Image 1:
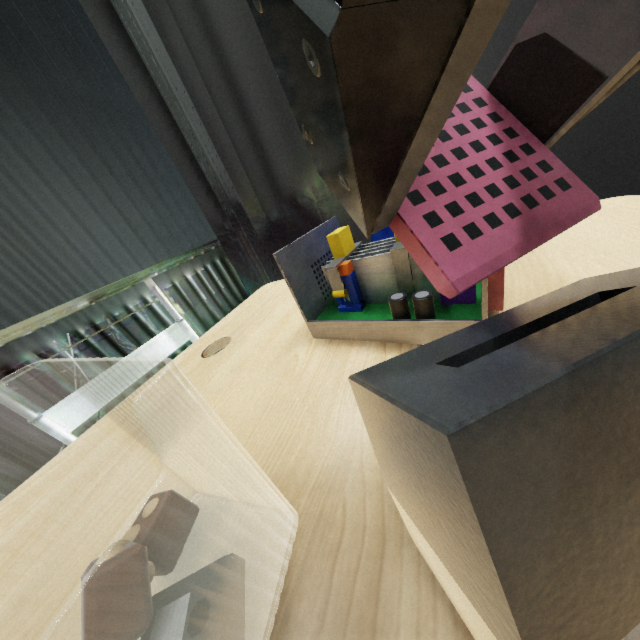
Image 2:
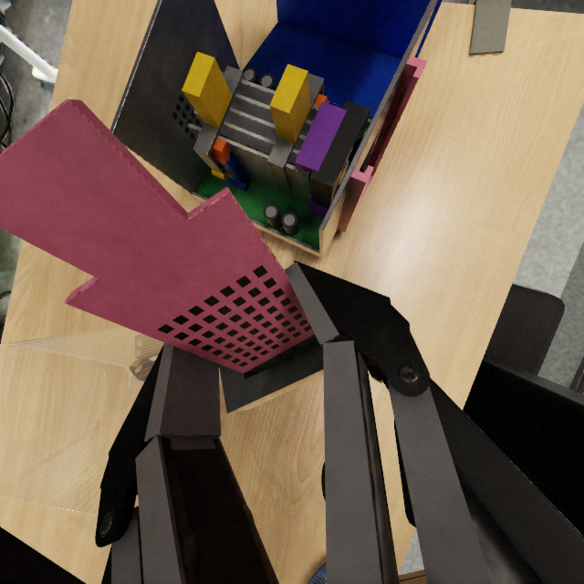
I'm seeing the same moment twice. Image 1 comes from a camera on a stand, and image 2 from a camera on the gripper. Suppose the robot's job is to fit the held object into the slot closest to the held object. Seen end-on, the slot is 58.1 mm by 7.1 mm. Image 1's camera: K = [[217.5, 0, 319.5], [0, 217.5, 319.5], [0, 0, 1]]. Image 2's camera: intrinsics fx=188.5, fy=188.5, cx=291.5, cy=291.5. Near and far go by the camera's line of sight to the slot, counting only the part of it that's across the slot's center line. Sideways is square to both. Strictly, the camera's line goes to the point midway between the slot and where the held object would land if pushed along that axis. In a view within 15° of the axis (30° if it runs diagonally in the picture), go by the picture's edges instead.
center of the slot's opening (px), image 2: [282, 356]
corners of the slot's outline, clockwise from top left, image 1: [434, 363], [598, 291], [637, 285], [457, 367]
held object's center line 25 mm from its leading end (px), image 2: [260, 333]
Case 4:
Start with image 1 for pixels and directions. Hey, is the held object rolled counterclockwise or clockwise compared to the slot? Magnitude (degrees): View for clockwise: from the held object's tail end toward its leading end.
1° counterclockwise
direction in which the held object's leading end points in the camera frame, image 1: [0.50, 0.84, -0.20]
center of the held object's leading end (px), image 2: [282, 349]
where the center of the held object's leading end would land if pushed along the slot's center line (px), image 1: [557, 316]
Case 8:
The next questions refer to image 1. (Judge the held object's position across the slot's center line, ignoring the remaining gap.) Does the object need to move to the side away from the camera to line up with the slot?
No
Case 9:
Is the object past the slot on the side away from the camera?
Yes
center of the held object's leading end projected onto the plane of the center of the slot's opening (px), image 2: [288, 354]
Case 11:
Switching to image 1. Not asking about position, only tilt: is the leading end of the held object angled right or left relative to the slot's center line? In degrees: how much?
15° right
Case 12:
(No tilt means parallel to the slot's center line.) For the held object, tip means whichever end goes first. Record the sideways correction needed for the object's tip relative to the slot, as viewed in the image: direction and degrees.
Left, 15°
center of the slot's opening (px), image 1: [540, 323]
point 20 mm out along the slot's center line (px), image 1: [511, 248]
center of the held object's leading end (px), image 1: [532, 250]
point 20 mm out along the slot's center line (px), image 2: [274, 350]
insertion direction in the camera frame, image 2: [0.20, 0.46, 0.86]
